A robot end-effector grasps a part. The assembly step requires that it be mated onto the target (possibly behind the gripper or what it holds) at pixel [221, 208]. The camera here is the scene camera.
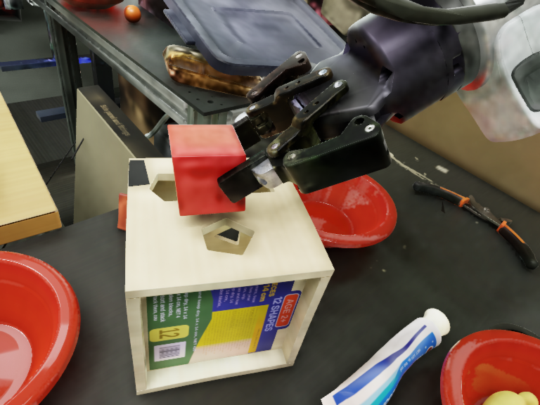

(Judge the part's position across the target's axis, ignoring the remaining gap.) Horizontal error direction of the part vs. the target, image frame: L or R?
L

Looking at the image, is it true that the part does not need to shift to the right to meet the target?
No

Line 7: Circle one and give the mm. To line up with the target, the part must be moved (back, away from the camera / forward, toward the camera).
Back, away from the camera, 2.5 mm

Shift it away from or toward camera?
Away

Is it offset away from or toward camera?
Toward
